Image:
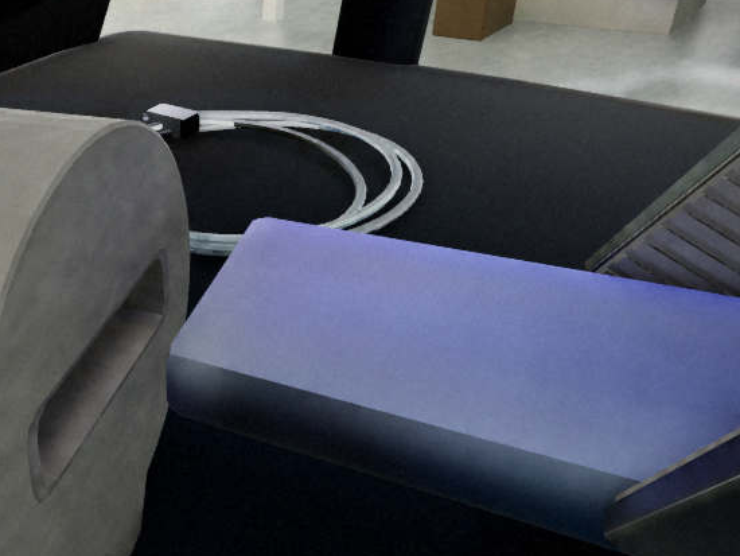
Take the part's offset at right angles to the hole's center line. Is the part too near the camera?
No
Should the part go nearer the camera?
Yes
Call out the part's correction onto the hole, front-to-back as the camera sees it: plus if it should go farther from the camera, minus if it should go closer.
-5.2 mm
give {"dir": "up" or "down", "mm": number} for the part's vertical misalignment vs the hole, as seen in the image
{"dir": "up", "mm": 16.5}
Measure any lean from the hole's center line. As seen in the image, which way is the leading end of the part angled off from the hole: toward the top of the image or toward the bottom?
top
